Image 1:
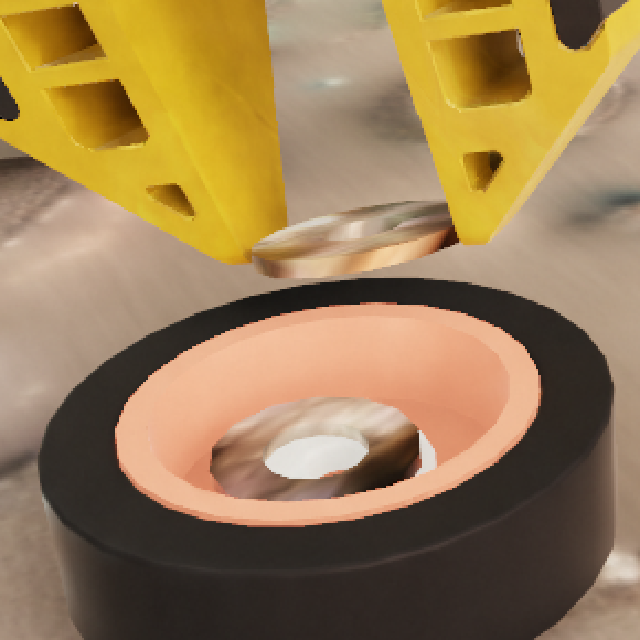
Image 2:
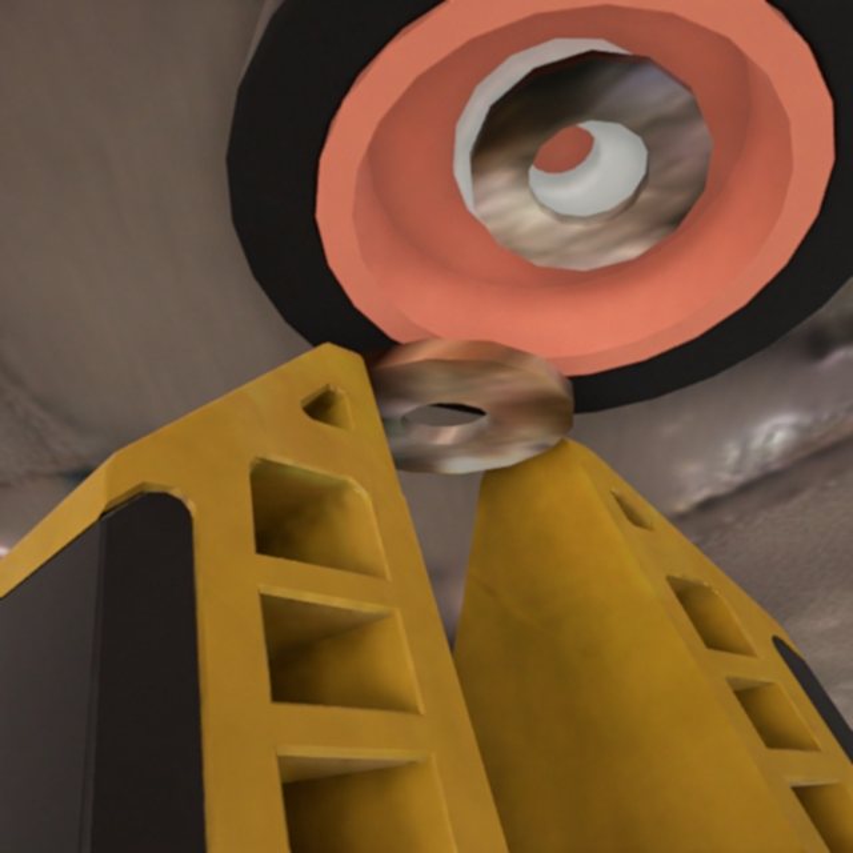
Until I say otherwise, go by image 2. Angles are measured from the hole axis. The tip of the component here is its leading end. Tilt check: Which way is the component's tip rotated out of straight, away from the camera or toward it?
The tip is rotated 14° toward the camera.

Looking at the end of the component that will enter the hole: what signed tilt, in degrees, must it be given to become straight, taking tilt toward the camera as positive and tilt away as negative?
-14°

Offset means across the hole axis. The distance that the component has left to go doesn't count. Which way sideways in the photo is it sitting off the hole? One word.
left

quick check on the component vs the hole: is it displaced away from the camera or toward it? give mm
away from the camera, 17.3 mm
